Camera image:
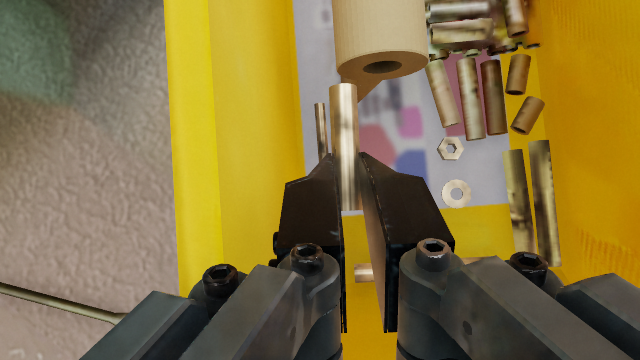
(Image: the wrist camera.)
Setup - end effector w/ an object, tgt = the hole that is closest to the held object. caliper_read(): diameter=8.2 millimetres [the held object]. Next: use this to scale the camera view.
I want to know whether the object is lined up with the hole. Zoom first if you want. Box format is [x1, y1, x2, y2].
[180, 0, 420, 240]
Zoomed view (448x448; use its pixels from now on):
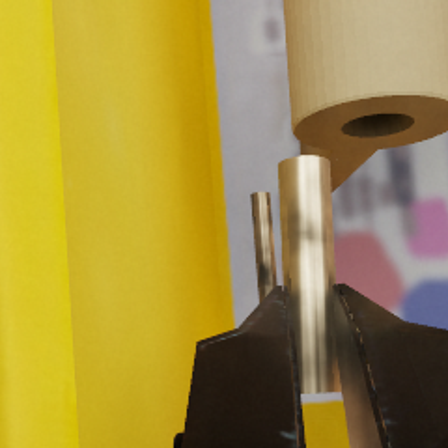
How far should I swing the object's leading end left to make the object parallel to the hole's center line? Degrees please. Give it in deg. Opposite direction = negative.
1
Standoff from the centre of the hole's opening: 10.1 mm
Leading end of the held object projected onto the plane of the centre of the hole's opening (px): [299, 102]
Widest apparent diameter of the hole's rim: 74 px
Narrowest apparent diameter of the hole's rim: 23 px
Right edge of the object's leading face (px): [329, 161]
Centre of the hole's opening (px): [377, 125]
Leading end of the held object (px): [303, 163]
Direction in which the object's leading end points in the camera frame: [-0.04, -1.00, 0.08]
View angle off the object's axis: 74°
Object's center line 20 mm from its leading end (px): [309, 286]
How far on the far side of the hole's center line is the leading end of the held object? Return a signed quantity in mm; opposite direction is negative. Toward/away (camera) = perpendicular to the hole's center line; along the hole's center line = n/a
-16.3
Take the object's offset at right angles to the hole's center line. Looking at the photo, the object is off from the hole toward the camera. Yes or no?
Yes
